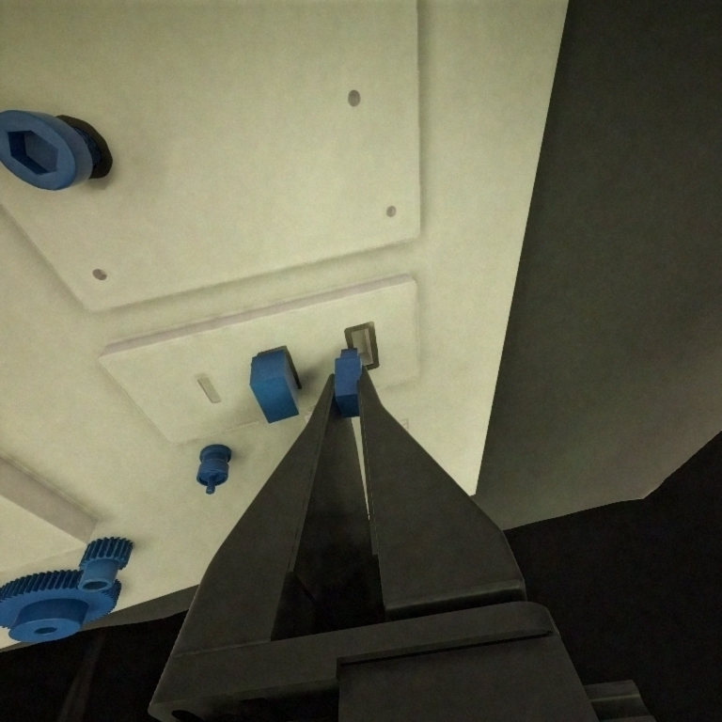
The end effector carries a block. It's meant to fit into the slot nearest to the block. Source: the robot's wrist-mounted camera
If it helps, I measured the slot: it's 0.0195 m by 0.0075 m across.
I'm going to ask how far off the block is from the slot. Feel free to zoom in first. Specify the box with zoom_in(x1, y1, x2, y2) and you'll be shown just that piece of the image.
zoom_in(290, 290, 430, 430)
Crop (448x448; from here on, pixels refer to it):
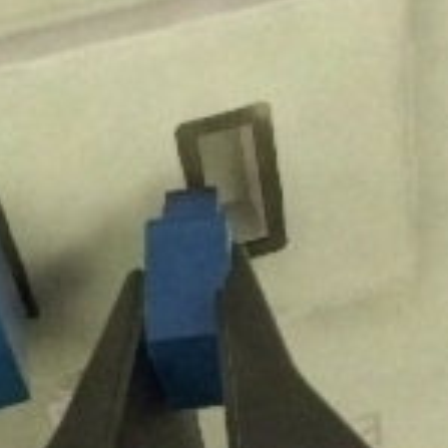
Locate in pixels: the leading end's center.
(202, 251)
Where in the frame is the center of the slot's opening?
(235, 191)
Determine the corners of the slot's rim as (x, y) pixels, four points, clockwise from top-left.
(195, 137), (253, 122), (270, 239), (218, 253)
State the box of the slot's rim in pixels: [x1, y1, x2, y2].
[195, 122, 270, 253]
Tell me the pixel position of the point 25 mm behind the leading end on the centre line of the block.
(195, 368)
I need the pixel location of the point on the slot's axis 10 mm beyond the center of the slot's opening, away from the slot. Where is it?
(254, 235)
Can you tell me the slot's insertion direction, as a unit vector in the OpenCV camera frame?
[-0.24, -0.59, 0.77]
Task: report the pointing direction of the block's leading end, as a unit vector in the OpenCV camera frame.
[0.01, -0.49, 0.87]
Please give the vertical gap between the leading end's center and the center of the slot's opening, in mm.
5.3 mm
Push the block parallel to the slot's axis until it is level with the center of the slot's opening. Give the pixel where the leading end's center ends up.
(194, 227)
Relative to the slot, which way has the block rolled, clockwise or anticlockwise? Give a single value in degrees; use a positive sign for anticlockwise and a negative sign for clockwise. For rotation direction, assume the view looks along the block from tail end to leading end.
-1
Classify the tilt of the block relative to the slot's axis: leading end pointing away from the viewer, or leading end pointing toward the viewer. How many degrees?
away, 12°
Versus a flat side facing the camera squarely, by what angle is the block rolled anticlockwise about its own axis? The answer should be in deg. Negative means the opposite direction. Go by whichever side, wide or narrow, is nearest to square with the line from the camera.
+12
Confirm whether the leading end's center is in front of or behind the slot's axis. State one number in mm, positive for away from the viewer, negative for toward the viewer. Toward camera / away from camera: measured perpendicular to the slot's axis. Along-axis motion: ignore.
+3.1
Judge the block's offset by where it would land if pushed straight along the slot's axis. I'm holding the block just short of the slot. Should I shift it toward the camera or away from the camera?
I should shift it toward the camera.
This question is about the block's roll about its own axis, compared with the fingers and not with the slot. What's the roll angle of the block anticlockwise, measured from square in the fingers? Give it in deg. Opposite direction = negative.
-10
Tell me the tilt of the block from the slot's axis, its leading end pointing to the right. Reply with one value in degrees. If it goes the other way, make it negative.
+11
